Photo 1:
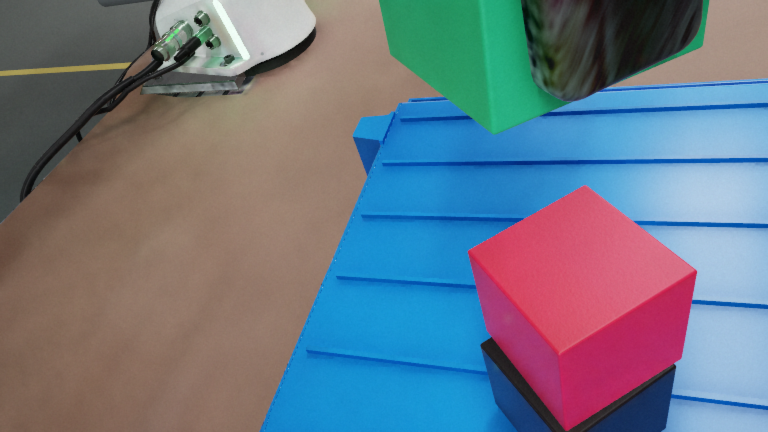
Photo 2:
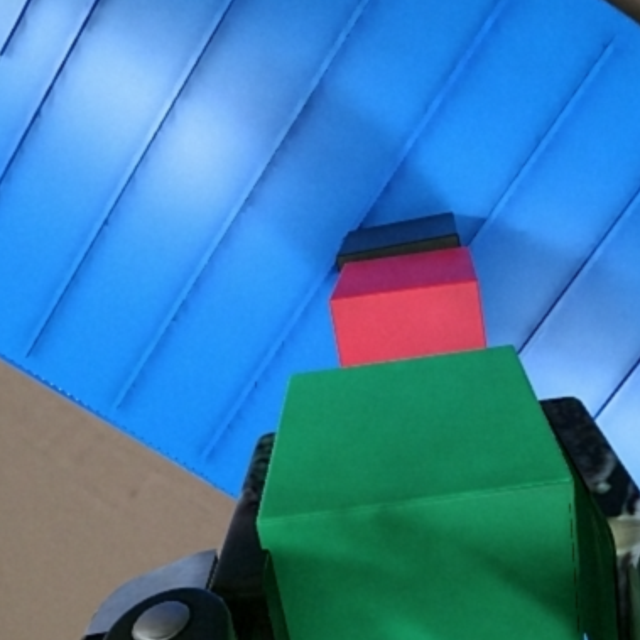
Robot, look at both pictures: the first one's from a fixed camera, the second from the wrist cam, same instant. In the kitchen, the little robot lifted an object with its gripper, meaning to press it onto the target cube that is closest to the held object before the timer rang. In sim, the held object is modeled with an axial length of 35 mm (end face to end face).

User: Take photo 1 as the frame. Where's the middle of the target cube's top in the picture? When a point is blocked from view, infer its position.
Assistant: (573, 259)
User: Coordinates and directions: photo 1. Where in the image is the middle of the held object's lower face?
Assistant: (530, 52)
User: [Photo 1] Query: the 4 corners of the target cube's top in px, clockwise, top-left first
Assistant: (465, 249), (585, 182), (700, 270), (558, 356)
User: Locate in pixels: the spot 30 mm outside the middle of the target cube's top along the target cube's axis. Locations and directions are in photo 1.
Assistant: (569, 158)
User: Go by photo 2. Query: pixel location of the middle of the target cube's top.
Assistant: (413, 360)
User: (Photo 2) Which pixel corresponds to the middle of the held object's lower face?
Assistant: (415, 455)
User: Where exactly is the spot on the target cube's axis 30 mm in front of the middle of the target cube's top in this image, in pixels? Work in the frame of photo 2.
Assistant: (411, 417)
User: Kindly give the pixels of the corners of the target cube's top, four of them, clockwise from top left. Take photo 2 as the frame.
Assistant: (327, 299), (478, 278), (497, 419), (352, 437)
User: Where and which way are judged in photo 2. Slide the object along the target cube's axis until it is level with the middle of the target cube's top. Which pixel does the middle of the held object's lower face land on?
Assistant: (417, 338)
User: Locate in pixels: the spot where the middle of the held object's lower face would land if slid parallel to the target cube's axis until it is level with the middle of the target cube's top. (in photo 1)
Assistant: (549, 265)
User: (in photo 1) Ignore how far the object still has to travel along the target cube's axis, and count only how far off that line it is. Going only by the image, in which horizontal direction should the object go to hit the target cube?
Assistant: Rightward
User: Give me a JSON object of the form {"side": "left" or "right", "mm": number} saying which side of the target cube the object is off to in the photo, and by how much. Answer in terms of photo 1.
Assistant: {"side": "left", "mm": 5.3}
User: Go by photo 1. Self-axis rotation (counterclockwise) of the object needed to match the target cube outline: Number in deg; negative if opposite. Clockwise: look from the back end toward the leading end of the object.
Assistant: 1
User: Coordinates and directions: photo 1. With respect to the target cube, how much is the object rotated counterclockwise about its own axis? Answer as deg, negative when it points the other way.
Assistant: -1
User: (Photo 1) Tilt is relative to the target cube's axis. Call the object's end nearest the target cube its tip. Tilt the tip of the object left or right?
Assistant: Right
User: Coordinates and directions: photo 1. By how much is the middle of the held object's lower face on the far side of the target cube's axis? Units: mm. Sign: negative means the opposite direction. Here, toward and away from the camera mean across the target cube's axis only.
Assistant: -1.5
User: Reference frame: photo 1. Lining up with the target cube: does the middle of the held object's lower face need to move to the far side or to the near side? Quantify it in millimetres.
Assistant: Far side, 1.5 mm
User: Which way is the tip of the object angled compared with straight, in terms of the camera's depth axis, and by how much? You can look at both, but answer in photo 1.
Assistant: Toward the camera, 6°
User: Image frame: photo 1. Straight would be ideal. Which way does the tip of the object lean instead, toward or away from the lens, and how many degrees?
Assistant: Toward the lens, 6°
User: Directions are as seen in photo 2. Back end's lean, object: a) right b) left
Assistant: a
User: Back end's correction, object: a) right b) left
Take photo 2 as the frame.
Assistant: b
